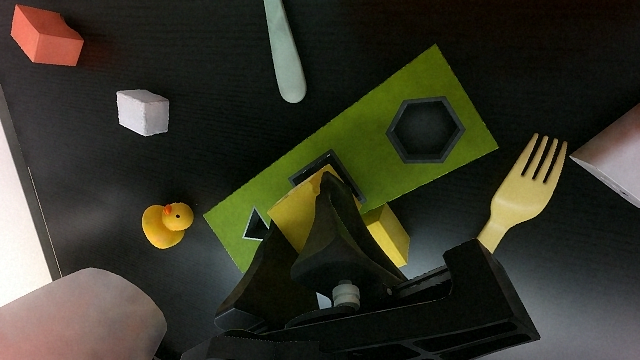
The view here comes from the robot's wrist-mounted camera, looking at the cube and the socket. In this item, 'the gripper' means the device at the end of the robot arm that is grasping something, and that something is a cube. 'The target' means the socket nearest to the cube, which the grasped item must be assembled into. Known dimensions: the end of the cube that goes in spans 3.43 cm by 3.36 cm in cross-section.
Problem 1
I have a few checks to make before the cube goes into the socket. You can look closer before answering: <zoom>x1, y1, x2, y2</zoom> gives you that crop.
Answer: <zoom>250, 120, 420, 290</zoom>
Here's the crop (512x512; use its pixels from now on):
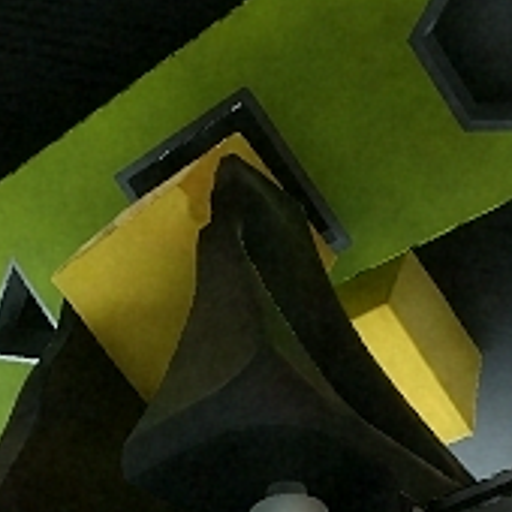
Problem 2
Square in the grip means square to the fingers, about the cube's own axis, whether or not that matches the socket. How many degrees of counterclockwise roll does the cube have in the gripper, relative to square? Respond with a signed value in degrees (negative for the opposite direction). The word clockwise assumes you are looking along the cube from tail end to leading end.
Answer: -2
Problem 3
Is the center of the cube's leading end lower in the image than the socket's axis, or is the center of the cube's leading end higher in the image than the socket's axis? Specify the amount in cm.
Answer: lower, 0.43 cm
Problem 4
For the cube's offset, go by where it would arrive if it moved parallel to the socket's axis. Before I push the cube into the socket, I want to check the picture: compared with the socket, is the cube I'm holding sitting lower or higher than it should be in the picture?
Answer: lower
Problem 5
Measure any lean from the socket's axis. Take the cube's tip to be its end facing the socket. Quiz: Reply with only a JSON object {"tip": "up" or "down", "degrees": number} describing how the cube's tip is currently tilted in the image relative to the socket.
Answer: {"tip": "up", "degrees": 2}
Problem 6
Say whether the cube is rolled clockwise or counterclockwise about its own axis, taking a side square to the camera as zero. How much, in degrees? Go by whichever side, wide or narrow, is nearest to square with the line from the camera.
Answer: clockwise, 18°
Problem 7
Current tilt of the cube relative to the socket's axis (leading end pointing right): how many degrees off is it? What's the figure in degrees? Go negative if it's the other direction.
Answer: -4
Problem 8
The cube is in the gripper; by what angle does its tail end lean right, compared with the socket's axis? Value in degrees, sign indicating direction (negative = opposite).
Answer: +4
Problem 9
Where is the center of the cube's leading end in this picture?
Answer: x=226, y=233
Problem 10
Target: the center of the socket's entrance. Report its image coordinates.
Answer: x=227, y=208
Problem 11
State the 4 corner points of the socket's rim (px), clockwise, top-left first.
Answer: x=125, y=179, x=247, y=99, x=337, y=240, x=209, y=306
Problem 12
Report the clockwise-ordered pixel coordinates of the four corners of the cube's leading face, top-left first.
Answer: x=123, y=210, x=241, y=126, x=337, y=257, x=213, y=328
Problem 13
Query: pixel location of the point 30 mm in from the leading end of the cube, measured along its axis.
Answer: x=178, y=297
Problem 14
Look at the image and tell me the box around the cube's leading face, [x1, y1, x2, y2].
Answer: [123, 126, 337, 328]
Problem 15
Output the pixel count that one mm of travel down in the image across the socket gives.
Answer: 4.4
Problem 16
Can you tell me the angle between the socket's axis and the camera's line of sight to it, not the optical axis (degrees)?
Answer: 28°
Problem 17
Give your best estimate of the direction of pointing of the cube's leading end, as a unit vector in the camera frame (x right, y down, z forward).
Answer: [0.30, -0.32, 0.90]
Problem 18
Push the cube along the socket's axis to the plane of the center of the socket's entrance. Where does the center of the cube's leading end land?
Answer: x=231, y=228
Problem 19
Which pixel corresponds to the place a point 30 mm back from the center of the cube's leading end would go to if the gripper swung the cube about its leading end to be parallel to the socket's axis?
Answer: x=167, y=290
